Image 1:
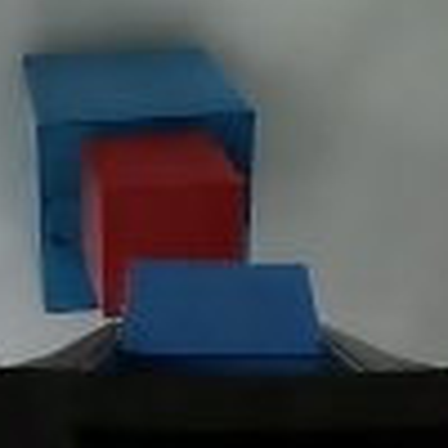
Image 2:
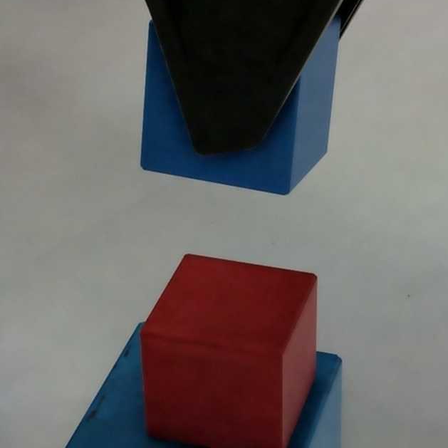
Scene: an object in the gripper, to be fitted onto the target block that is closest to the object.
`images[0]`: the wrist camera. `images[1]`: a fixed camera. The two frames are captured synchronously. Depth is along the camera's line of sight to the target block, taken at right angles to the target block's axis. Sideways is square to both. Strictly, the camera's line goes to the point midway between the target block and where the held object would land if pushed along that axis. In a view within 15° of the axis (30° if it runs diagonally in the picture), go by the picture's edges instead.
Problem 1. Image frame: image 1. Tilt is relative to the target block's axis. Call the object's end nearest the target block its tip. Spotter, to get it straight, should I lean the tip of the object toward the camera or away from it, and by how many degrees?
Toward the camera, 7.0°
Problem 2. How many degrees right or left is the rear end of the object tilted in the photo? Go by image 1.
12.8° left.
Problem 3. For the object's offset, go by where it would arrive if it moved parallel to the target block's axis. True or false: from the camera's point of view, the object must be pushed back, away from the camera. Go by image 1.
True
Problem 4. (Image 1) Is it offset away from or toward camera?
Toward
